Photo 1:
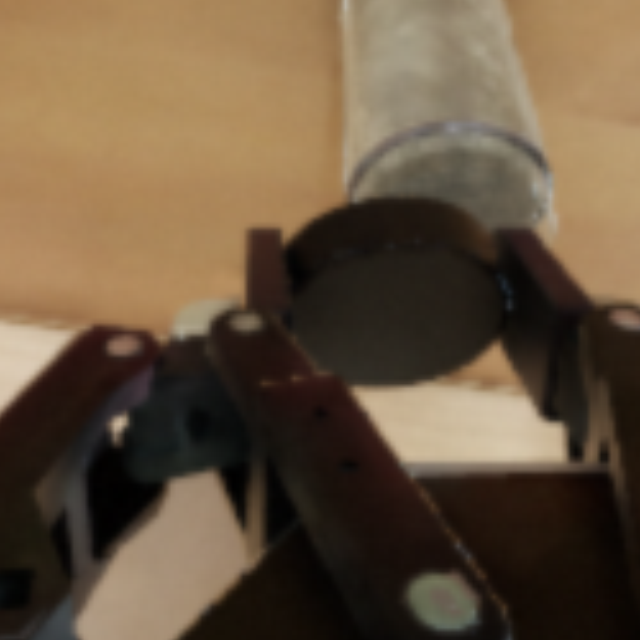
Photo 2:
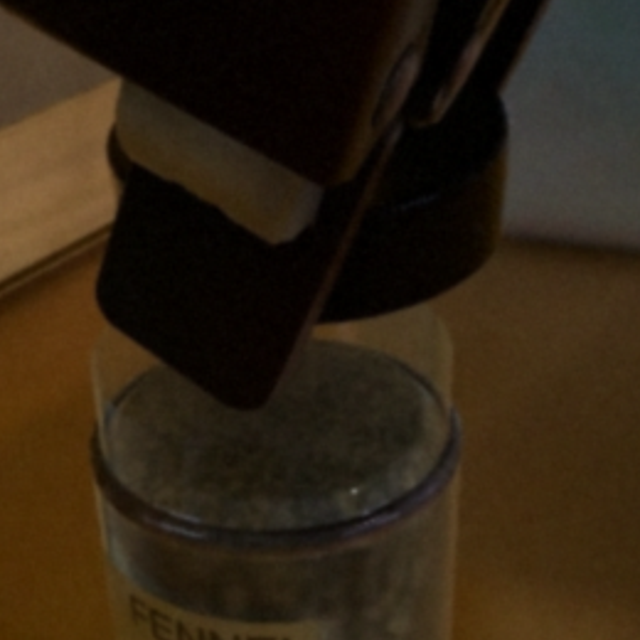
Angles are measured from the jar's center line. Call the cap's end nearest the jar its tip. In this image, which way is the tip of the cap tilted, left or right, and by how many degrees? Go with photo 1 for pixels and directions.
Left, 6 degrees
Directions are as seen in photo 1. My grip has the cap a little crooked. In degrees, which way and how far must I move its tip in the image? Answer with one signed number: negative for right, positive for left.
-6°
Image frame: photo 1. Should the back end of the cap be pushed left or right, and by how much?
Left, 6°
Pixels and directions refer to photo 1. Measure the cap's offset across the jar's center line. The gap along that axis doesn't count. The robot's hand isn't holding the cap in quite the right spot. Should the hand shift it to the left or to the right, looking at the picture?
It should shift it to the right.
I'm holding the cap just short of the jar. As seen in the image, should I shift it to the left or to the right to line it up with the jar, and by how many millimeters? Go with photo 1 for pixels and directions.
To the right, 14.4 mm
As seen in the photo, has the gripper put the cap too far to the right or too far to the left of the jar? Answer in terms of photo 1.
It has put it too far to the left.
